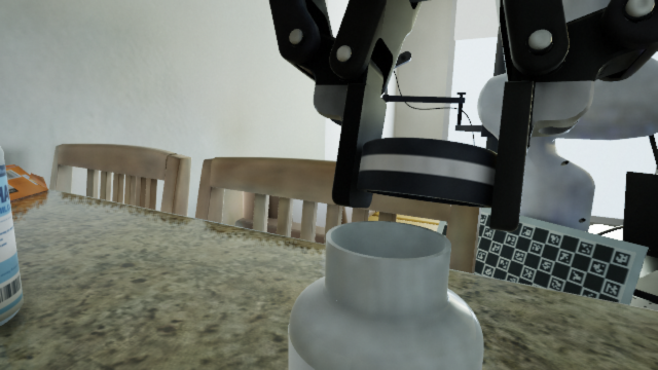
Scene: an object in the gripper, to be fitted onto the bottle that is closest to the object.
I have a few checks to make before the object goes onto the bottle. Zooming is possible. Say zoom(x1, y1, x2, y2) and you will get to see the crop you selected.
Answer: zoom(300, 100, 570, 370)
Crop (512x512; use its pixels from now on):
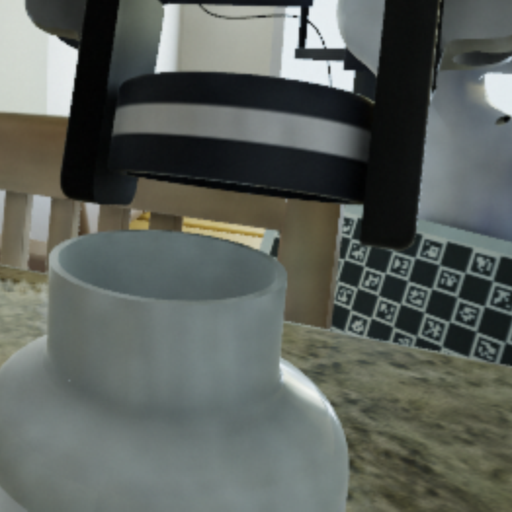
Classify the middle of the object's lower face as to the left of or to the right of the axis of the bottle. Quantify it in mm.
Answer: Right, 9.0 mm
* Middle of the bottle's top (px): (165, 260)
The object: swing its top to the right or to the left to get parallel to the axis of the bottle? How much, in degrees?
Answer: Left, 4°
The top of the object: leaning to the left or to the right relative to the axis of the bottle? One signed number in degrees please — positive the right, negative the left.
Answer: +4
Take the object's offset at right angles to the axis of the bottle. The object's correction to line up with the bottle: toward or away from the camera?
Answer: Toward
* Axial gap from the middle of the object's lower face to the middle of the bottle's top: 7.2 mm
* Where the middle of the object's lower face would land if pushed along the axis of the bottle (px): (229, 232)
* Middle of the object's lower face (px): (232, 187)
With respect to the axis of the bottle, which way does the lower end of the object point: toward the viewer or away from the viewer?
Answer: Toward
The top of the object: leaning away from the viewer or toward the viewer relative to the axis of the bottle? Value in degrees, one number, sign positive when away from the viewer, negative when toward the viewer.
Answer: +13
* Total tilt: 14°
